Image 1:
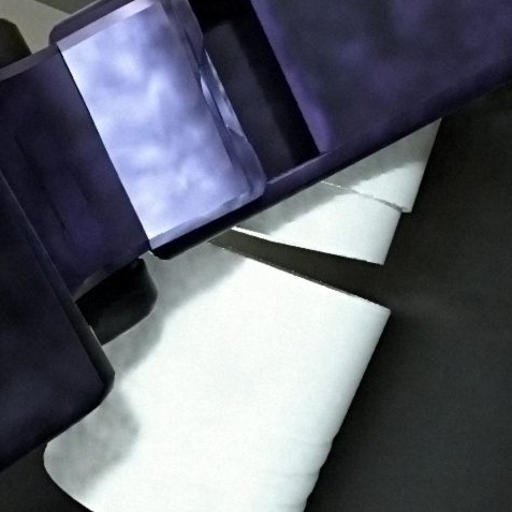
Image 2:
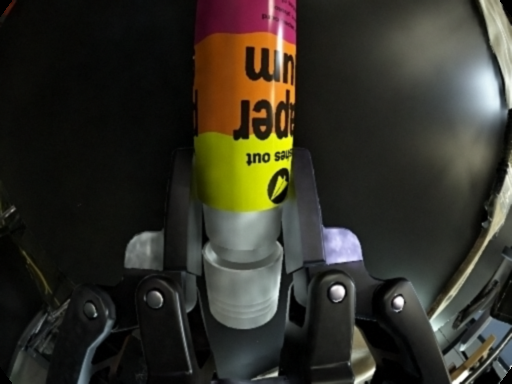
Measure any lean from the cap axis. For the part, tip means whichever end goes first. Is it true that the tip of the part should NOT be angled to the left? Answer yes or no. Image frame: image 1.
no
